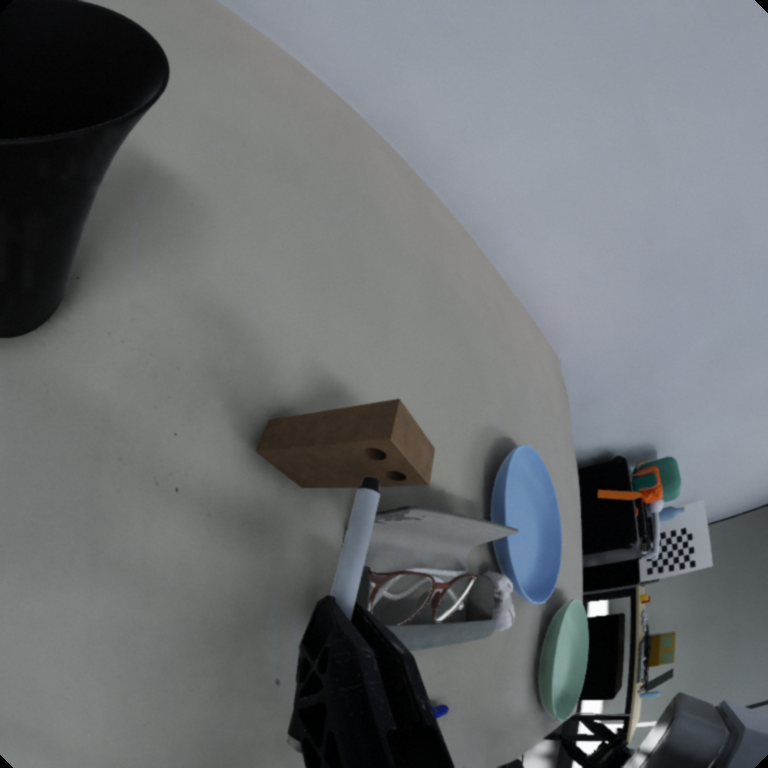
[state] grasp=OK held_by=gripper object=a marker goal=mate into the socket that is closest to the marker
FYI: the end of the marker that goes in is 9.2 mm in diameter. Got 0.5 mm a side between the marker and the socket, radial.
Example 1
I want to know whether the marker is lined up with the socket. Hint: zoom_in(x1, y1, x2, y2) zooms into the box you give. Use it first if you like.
zoom_in(310, 410, 490, 590)
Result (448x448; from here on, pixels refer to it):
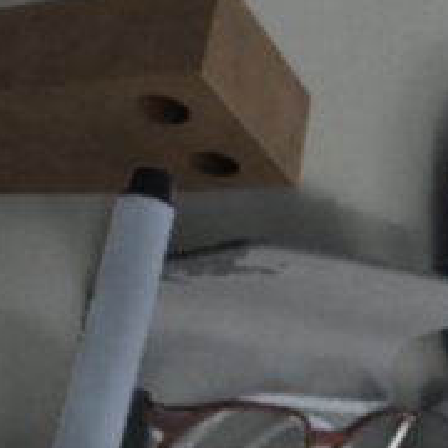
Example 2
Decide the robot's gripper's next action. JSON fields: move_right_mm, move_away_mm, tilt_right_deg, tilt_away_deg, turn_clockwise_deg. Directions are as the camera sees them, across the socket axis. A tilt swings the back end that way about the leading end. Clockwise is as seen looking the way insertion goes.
{"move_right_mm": -1.4, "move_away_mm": 2.0, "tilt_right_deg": 0, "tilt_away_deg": -1, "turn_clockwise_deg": 0}
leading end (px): [153, 174]
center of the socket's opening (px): [160, 109]
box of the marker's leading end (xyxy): [131, 164, 175, 183]
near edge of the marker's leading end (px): [155, 165]
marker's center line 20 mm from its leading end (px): [126, 288]
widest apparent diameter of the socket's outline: 59 px
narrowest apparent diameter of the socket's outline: 27 px
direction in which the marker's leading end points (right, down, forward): [0.20, -0.77, 0.61]
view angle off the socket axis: 62°
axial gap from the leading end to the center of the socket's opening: 13.0 mm
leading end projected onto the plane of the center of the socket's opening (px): [170, 106]
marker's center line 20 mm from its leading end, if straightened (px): [126, 287]
